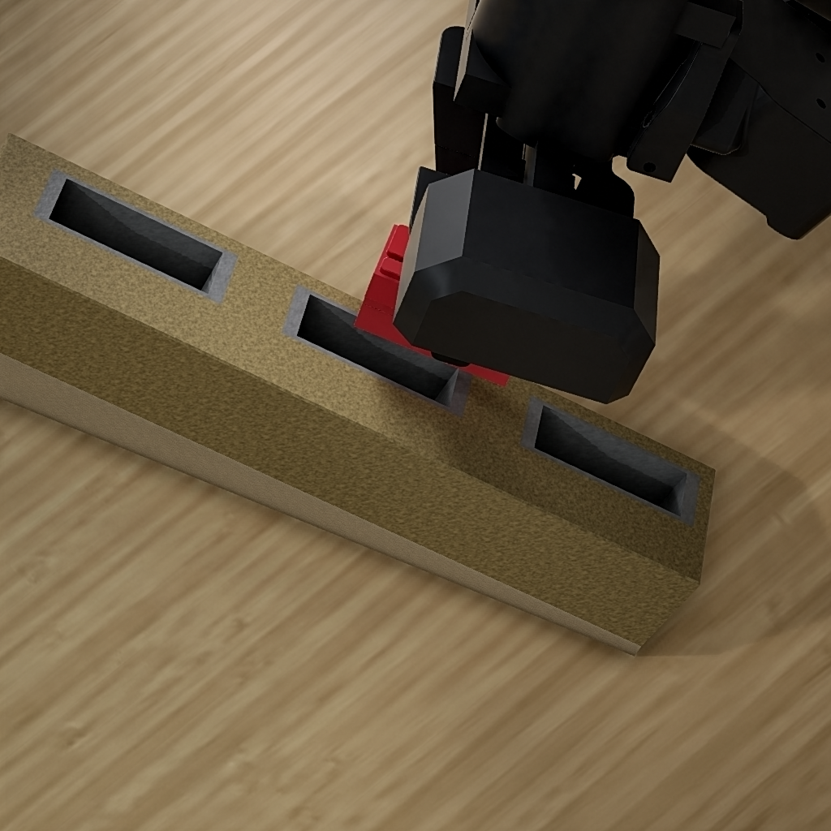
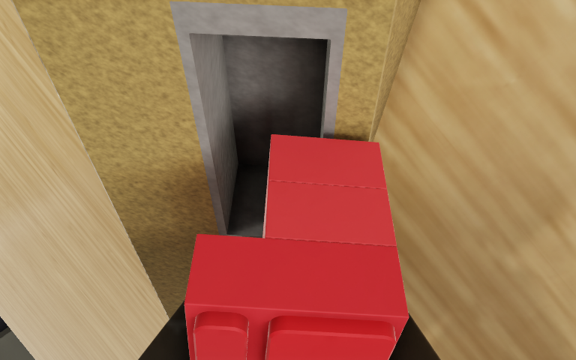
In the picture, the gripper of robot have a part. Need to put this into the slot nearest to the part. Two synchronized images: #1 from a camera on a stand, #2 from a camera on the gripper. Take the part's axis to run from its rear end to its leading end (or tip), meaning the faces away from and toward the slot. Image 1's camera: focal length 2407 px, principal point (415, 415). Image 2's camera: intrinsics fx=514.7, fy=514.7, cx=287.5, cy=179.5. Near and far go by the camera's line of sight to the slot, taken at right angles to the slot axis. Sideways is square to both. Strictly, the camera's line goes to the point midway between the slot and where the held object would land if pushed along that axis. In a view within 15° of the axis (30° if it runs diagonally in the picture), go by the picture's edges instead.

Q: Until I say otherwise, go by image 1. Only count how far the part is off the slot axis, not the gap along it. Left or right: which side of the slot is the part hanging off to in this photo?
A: right

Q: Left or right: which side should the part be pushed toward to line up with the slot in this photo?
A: left

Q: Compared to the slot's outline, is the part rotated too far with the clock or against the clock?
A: with

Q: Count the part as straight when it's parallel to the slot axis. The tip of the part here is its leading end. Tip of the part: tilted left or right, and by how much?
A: Right by 9°

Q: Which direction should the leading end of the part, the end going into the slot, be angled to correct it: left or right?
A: left

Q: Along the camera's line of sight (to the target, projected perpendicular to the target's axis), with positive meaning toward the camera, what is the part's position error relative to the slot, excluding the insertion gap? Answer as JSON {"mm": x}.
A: {"mm": -10.6}

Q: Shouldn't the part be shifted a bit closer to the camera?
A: Yes

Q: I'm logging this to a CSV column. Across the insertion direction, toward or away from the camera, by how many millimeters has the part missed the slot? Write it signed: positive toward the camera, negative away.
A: -10.6
